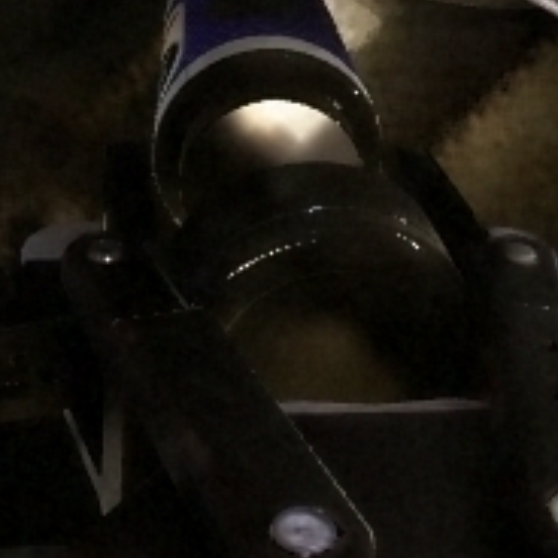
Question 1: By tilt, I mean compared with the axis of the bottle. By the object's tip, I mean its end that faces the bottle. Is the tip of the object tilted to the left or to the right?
The tip is tilted to the left.
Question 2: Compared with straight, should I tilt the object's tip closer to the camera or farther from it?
Farther from the camera.
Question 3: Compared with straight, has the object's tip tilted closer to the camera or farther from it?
Closer to the camera.
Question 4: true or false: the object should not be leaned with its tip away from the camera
false
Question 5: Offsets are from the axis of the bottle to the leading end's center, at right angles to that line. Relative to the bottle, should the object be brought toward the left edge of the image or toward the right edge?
It should be brought toward the left edge.
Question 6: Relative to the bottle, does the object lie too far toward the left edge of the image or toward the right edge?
It lies too far toward the right edge.
